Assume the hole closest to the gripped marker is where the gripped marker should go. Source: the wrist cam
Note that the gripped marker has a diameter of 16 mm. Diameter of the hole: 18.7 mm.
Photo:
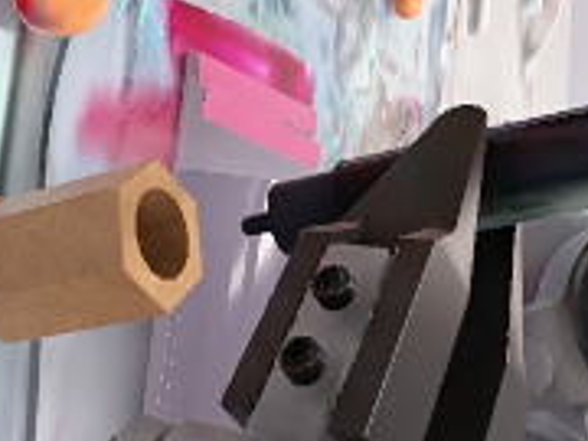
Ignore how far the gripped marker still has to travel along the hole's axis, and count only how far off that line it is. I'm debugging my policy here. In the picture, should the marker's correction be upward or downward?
Upward

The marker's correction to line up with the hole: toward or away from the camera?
Away

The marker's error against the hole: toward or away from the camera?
Toward
